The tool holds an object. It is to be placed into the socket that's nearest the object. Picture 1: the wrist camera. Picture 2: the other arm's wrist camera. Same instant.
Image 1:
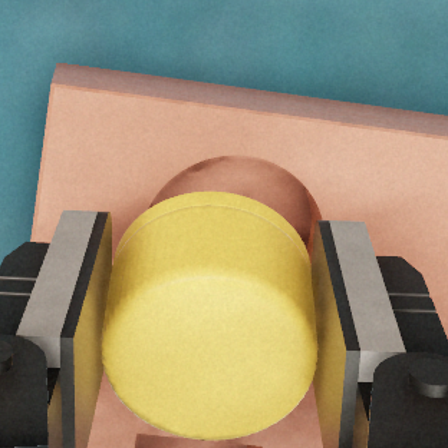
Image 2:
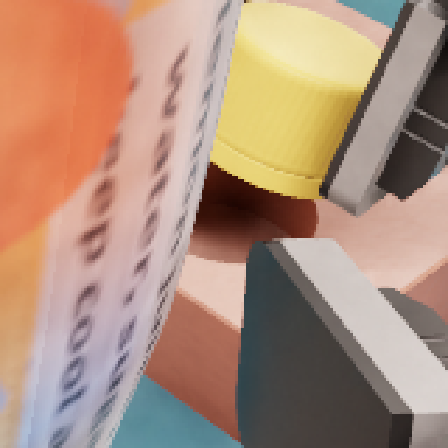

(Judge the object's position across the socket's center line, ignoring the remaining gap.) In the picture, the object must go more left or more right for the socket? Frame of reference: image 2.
More left

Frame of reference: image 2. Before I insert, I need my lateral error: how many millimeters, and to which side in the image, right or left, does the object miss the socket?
4.6 mm, right

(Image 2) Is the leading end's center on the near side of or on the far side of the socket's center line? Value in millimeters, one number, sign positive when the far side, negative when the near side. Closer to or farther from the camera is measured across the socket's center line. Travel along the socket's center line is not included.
-2.5

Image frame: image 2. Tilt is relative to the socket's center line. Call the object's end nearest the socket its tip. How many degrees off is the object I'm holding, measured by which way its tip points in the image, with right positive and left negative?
-12°

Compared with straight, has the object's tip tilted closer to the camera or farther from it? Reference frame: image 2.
Closer to the camera.
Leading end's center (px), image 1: (211, 277)
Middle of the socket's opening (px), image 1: (232, 246)
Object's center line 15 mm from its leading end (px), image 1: (209, 338)
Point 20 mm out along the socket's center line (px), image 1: (249, 289)
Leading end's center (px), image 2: (266, 147)
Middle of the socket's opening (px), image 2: (226, 205)
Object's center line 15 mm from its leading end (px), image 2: (302, 70)
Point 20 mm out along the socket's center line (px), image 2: (244, 112)
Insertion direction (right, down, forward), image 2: [-0.02, 0.77, 0.64]
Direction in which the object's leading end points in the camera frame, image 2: [-0.27, 0.81, 0.52]
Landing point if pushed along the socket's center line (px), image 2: (251, 219)
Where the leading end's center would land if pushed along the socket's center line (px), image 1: (201, 244)
